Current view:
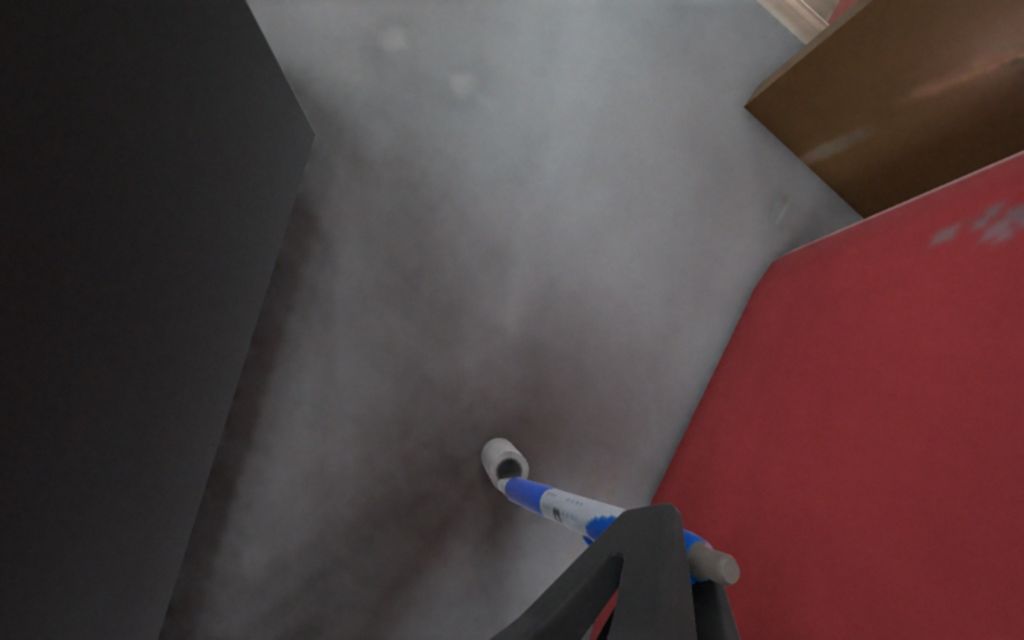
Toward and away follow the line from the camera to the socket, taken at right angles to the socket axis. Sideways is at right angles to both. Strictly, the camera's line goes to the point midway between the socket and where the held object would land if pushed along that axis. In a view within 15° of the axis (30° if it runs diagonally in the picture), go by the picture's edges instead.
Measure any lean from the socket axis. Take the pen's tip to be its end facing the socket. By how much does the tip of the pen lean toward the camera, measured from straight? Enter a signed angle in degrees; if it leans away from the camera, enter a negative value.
-3°
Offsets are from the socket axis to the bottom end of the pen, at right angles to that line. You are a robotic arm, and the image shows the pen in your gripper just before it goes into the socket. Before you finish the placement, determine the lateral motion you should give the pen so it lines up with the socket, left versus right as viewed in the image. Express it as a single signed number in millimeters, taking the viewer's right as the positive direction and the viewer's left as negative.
+6.4 mm
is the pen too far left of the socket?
yes
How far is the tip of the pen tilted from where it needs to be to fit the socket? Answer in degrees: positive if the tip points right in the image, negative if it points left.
-11°
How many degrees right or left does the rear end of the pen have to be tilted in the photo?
11° left.
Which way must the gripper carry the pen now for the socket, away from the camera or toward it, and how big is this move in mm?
Away from the camera, 5.2 mm.
